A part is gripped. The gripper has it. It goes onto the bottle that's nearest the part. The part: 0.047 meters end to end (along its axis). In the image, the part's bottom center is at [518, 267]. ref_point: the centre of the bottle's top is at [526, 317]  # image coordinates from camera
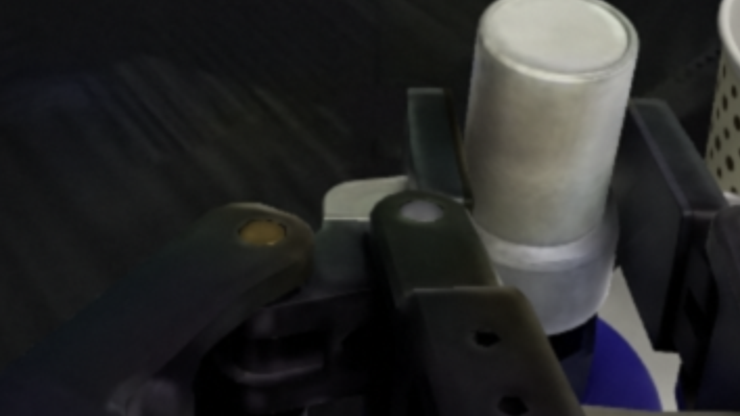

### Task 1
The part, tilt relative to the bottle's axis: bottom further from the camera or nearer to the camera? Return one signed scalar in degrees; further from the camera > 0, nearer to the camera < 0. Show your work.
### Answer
Bottom at [518, 267]
30 mm back along its center line: [542, 125]
If it were straight, that would be at [539, 125]
The difference has a component of 0.1 px nearer to the camera
At about 4.4 px/mm, that's 0.1 / 4.4 = 0.0 mm
Its top leans asin(0.0 / 30) = 0° that way
So: 0
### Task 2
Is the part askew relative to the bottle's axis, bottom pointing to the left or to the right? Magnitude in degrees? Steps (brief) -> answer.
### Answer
Bottom at [518, 267]
30 mm back along its center line: [542, 125]
If it were straight, that would be at [539, 125]
The difference has a component of 3.4 px to the right
At about 7.07 px/mm, that's 3.4 / 7.07 = 0.5 mm
Its top leans asin(0.5 / 30) = 1° that way, so its bottom points to the left
So: 1° left
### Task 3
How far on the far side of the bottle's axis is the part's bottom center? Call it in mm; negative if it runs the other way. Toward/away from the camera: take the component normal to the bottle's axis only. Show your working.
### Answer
Bottom at [518, 267], bottle at [526, 317]
Gap along the axis ≈ 3.2 mm
Pushed straight on, it lands at [516, 280]
Its miss has a component of 34.2 px further from the camera
Scale that way ≈ 4.68 px/mm
Offset = 34.2 / 4.68 = 7.3 mm
So: +7.3
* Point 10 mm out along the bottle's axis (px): [533, 274]
